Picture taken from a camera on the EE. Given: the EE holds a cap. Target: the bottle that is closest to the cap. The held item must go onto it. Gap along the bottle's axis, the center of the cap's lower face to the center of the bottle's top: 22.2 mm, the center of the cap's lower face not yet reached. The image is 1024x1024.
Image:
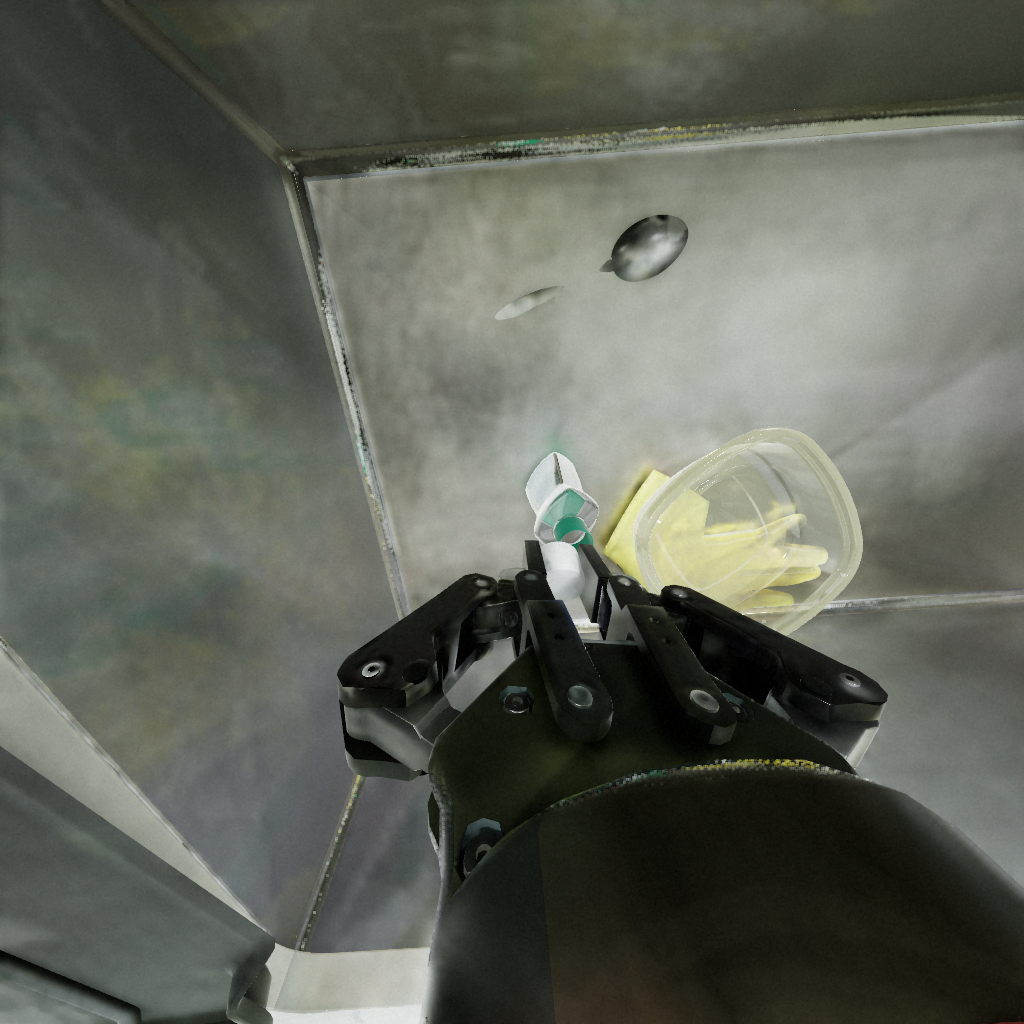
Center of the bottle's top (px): x=575, y=544
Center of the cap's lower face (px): x=555, y=559
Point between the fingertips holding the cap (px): x=554, y=563
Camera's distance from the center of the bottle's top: 19.3 cm
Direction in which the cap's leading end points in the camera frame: [-0.03, -0.55, 0.83]
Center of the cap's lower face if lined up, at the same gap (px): x=584, y=566
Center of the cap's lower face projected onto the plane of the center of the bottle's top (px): x=549, y=538
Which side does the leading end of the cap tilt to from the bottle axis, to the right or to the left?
Right
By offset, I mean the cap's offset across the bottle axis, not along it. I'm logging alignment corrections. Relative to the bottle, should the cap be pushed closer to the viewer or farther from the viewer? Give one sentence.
It should be pushed farther from the viewer.
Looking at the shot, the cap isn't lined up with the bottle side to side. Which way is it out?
Left
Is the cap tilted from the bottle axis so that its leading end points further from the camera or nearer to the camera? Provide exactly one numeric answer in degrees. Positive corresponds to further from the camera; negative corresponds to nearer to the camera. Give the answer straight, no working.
-9
